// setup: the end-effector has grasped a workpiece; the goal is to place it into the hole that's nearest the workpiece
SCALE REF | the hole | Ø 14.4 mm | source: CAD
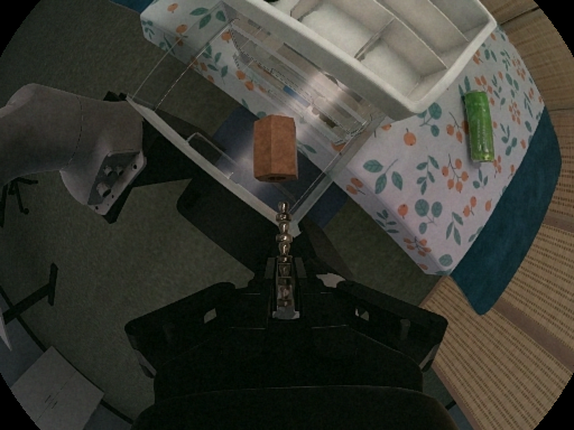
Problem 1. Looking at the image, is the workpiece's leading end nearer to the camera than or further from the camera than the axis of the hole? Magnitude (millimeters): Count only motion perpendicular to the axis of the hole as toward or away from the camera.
Can't tell exactly from this view: somewhere between 19.0 mm nearer and 0.0 mm. A closer look or another angle would help.
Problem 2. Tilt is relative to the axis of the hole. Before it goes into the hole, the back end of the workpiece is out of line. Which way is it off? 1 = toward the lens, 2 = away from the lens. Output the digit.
1
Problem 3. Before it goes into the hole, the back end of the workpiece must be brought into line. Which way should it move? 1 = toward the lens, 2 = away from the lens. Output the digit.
2
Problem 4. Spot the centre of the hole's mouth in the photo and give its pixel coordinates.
x=276, y=178
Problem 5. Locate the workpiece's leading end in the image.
x=283, y=202
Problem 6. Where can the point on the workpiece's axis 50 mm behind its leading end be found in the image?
x=284, y=268
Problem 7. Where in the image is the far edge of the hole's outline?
x=276, y=180
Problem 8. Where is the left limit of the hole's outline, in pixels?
x=267, y=178
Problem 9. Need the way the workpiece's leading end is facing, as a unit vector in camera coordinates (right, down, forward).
[-0.02, -0.97, 0.26]
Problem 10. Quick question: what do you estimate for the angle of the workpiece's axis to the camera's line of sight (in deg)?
72°
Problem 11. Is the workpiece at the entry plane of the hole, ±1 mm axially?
No
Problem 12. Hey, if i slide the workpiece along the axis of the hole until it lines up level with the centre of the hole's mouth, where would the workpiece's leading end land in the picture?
x=282, y=177
